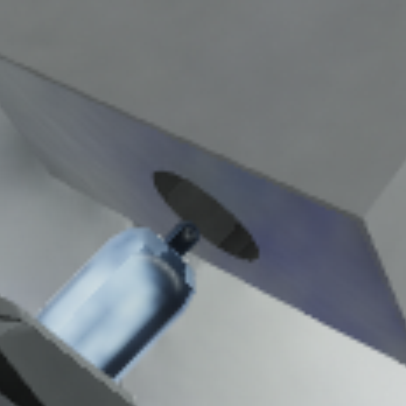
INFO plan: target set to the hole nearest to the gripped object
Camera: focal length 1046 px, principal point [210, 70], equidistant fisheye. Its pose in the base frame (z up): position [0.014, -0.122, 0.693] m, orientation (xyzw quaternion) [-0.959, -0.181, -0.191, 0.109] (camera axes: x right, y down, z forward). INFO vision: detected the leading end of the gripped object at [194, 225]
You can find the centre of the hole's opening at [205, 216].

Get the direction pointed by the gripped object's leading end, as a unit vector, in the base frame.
[0.36, 0.90, 0.24]
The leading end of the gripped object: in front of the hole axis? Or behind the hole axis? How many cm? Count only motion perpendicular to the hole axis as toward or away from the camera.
Can't tell exactly from this view: somewhere between 0.40 cm in front and 0.60 cm behind. A closer look or another angle would help.
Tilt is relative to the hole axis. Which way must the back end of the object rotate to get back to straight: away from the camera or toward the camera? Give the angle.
Toward the camera, 13°
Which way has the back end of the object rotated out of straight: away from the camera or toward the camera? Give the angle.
Away from the camera, 13°
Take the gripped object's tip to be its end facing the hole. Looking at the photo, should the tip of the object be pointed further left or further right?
It should be pointed further left.
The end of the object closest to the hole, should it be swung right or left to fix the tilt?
It should be swung left.
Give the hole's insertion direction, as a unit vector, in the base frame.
[0.38, 0.92, 0.00]
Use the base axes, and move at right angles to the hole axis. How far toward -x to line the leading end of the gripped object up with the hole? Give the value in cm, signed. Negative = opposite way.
-0.09
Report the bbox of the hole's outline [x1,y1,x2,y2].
[151, 170, 258, 260]
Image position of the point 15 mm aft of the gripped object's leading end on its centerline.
[136, 287]
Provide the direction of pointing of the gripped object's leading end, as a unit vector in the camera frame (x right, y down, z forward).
[0.69, -0.71, 0.15]
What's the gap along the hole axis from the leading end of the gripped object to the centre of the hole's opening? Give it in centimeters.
0.29 cm
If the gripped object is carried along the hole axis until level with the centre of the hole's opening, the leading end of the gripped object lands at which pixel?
[205, 213]
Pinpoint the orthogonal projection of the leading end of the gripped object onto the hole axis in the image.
[194, 228]
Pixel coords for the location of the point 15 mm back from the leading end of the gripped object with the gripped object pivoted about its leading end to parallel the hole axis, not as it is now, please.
[141, 289]
